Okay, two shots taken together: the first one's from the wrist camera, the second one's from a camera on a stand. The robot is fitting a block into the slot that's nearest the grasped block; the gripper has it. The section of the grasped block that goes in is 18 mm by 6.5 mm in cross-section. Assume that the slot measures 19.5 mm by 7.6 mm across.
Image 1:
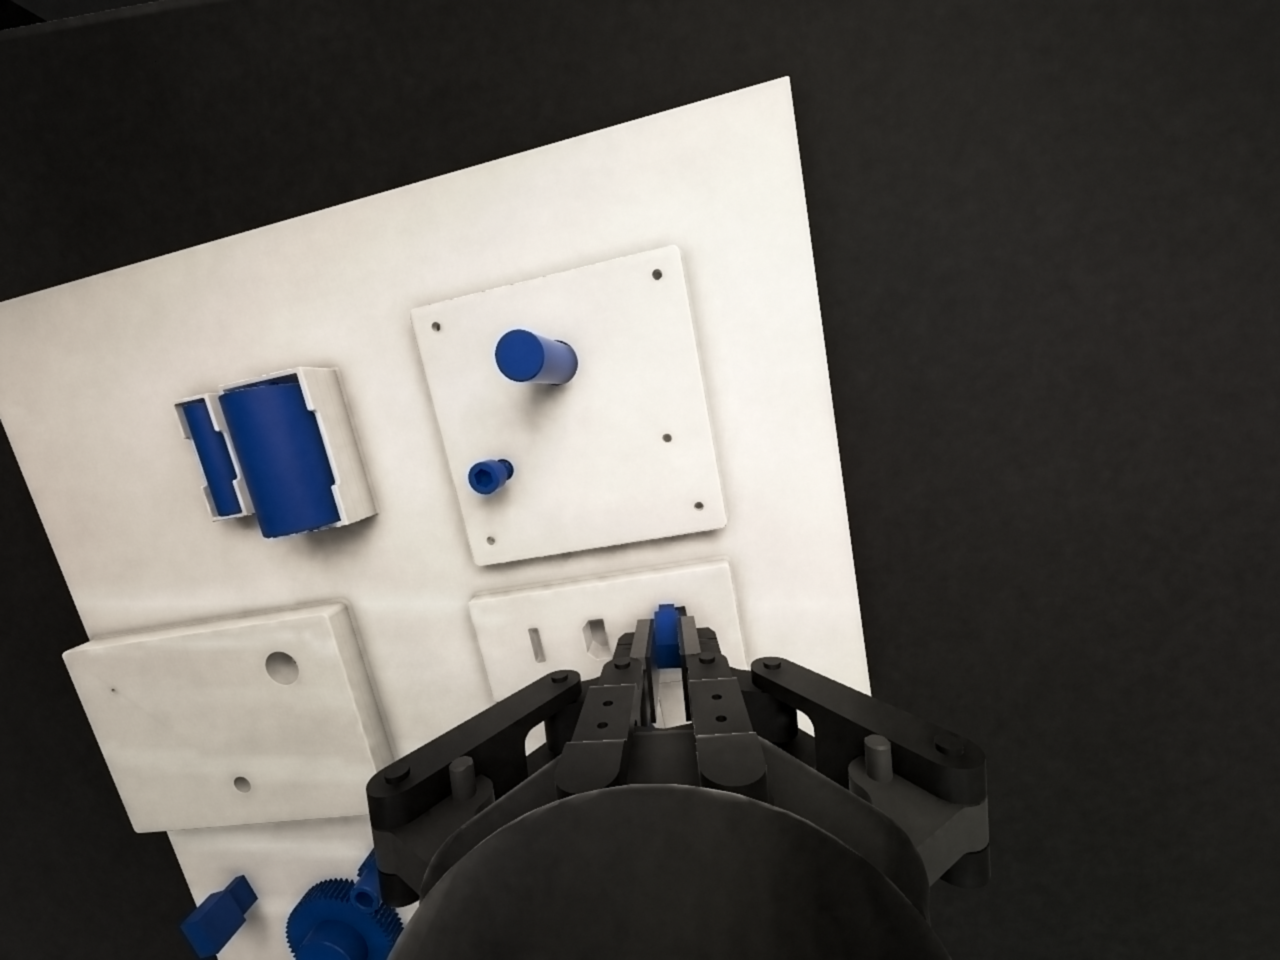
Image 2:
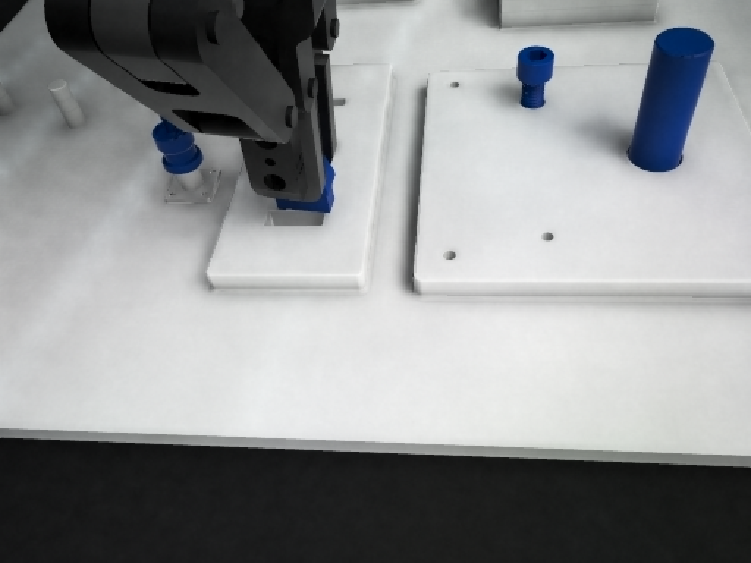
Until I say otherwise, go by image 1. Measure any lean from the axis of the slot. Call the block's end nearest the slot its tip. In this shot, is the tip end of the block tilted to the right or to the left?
It's tilted to the left.
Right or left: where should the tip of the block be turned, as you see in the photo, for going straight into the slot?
right
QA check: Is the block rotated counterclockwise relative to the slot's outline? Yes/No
No
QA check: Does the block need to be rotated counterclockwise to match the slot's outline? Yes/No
Yes
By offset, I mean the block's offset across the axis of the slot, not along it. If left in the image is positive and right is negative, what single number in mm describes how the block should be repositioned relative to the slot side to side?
-5.4 mm
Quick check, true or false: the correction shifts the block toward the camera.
False
